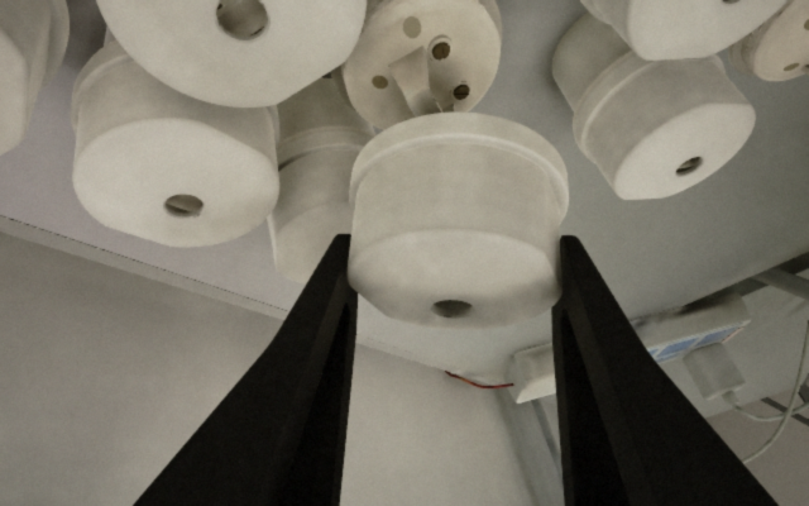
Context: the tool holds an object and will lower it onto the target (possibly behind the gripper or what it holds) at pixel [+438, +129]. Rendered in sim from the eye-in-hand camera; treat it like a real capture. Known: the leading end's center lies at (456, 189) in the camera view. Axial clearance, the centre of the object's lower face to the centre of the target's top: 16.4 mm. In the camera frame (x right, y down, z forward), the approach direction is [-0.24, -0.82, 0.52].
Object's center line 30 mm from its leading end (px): (452, 304)
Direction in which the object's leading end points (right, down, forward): [0.08, -0.86, 0.50]
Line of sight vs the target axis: 47 deg
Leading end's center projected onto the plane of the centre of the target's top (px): (437, 141)
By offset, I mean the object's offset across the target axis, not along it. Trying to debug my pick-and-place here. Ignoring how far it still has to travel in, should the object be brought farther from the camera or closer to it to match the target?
Closer
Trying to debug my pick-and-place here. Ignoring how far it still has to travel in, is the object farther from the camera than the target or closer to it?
Farther
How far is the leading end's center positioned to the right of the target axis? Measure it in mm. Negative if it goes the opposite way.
-1.2
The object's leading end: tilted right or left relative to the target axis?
Right
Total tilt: 19 deg
